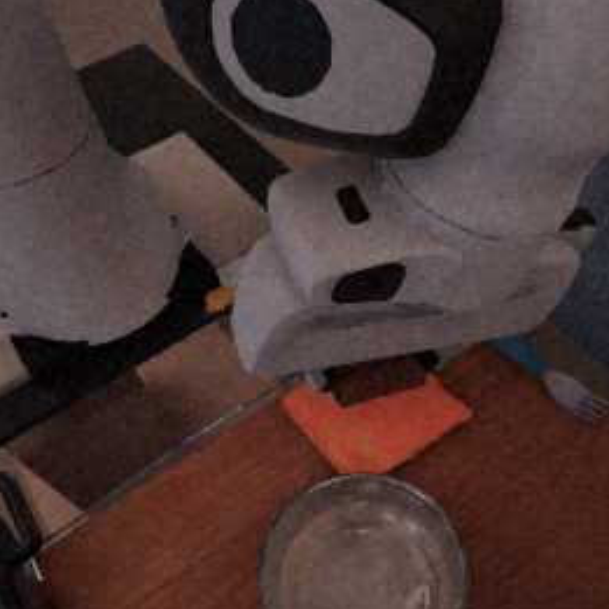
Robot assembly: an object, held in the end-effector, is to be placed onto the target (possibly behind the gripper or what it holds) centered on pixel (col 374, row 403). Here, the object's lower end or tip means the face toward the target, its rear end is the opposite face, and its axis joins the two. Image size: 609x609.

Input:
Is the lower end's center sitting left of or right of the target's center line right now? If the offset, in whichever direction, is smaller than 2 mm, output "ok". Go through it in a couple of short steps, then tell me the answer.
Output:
Lower end at [373, 378], target at [374, 403]
Gap along the axis ≈ 38.8 mm
Pushed straight on, it lands at [374, 406]
Its miss has a component of 0.1 px left
Scale that way ≈ 1.34 px/mm
Offset = 0.1 / 1.34 = 0.1 mm
=> ok
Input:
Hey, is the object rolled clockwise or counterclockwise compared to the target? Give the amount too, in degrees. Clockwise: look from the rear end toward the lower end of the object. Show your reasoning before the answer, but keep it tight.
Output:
Across its lower end, its midline runs from [329, 389] to [414, 367]
Matched to the target, that would run from [334, 396] to [409, 360]
So it's rolled about 12° clockwise
=> Clockwise, 12°
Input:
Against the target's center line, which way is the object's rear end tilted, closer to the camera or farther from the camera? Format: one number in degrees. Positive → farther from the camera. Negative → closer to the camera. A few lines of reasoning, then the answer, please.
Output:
Lower end at [373, 378]
10 mm back along its center line: [376, 368]
If it were straight, that would be at [373, 369]
The difference has a component of 1.6 px farther from the camera
At about 1.23 px/mm, that's 1.6 / 1.23 = 1.3 mm
Its rear end leans asin(1.3 / 10) = 7° that way, so its lower end points closer to the camera
=> 7
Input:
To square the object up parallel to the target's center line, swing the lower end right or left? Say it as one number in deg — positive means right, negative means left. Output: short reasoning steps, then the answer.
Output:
Lower end at [373, 378]
10 mm back along its center line: [376, 368]
If it were straight, that would be at [373, 369]
The difference has a component of 3.7 px right
At about 1.49 px/mm, that's 3.7 / 1.49 = 2.5 mm
Its rear end leans asin(2.5 / 10) = 14° that way, so its lower end points left
=> 14
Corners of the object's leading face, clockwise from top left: [318, 370], [402, 350], [426, 385], [340, 409]
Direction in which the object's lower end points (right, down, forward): [-0.17, 0.61, 0.77]
